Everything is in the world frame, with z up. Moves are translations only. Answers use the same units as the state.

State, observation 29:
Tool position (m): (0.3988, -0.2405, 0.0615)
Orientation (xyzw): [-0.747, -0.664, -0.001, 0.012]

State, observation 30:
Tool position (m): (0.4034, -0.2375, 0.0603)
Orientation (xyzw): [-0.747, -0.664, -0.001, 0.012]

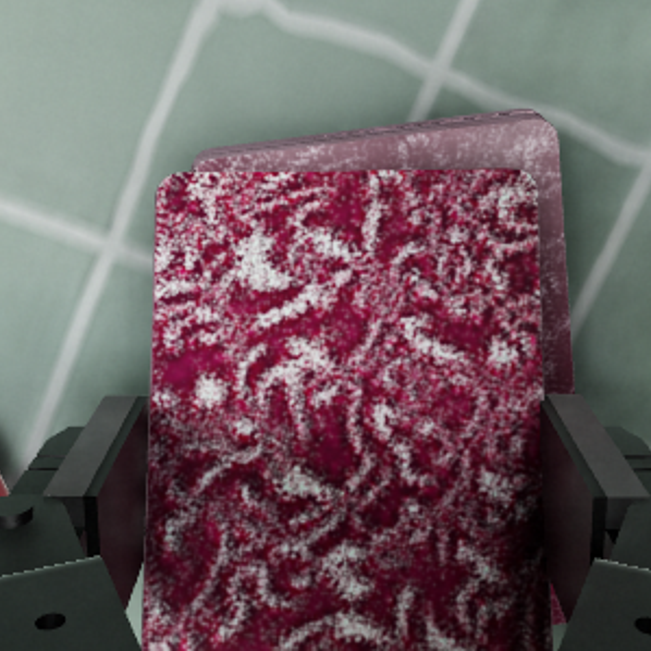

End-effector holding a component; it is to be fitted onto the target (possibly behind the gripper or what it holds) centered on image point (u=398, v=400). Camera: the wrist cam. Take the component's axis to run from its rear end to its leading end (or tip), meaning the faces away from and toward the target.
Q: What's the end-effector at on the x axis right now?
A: 0.4034
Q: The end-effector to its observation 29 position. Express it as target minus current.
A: (-0.0046, -0.0030, 0.0012)
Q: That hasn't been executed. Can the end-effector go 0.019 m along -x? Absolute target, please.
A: (0.3844, -0.2375, 0.0603)
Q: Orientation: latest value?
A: [-0.747, -0.664, -0.001, 0.012]
